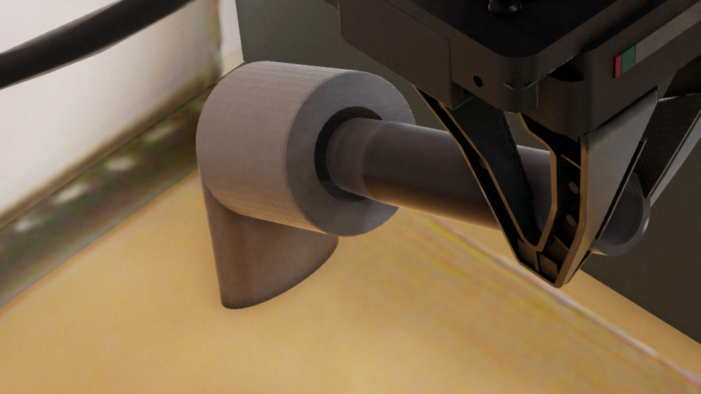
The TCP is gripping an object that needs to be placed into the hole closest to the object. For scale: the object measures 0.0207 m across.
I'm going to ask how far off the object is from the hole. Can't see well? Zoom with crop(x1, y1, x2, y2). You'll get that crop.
crop(290, 20, 530, 260)
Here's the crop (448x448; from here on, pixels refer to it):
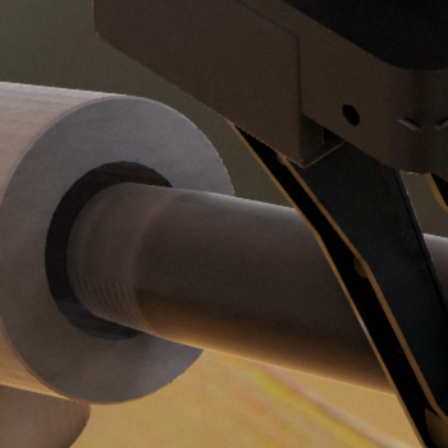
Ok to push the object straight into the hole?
Yes. It's lined up and straight, so guide it straight in.
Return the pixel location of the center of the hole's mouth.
(119, 251)
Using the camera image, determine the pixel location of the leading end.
(123, 251)
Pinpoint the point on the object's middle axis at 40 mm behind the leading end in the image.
(307, 292)
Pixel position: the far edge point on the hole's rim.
(190, 262)
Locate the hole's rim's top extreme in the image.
(133, 161)
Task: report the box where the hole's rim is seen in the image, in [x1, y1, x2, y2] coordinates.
[44, 161, 191, 340]
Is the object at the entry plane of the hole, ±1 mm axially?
yes
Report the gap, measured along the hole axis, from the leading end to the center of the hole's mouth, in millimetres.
0.8 mm
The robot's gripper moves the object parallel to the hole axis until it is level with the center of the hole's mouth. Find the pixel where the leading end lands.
(119, 251)
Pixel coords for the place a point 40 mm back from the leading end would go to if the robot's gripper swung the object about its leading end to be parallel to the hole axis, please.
(303, 281)
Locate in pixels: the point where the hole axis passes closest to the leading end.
(122, 251)
